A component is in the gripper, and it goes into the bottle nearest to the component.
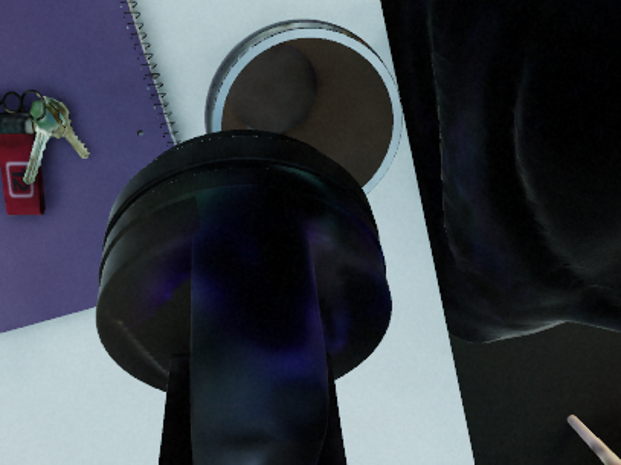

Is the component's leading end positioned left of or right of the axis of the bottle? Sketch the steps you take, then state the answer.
Leading end at (241, 223), bottle at (308, 126)
Gap along the axis ≈ 55.4 mm
Pushed straight in, it lands at (239, 177)
Its miss has a component of 68.3 px left
Scale that way ≈ 2.44 px/mm
Offset = 68.3 / 2.44 = 28.0 mm
=> Left
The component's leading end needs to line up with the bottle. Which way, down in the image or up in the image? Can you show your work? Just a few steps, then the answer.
Leading end at (241, 223), bottle at (308, 126)
Gap along the axis ≈ 55.4 mm
Pushed straight in, it lands at (239, 177)
Its miss has a component of 50.4 px down in the image
Scale that way ≈ 2.4 px/mm
Offset = 50.4 / 2.4 = 21.0 mm
=> Up
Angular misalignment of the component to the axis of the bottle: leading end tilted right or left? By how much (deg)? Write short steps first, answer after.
Leading end at (241, 223)
50 mm back along its center line: (248, 377)
If it were straight, that would be at (244, 304)
The difference has a component of 3.8 px right
At about 4.55 px/mm, that's 3.8 / 4.55 = 0.8 mm
Its tail end leans asin(0.8 / 50) = 1° that way, so its leading end points left
=> Left, 1°
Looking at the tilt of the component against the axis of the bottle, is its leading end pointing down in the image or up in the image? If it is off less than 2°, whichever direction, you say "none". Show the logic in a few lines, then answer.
Leading end at (241, 223)
50 mm back along its center line: (248, 377)
If it were straight, that would be at (244, 304)
The difference has a component of 85.4 px down in the image
At about 4.04 px/mm, that's 85.4 / 4.04 = 21.1 mm
Its tail end leans asin(21.1 / 50) = 25° that way, so its leading end points up in the image
=> Up
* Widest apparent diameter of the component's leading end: 229 px
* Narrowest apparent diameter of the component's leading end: 164 px
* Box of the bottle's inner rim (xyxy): [221, 38, 393, 208]
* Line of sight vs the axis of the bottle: 12°
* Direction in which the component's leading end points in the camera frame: [-0.05, -0.63, 0.77]
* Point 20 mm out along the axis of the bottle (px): (315, 135)
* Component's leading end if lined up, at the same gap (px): (334, 155)
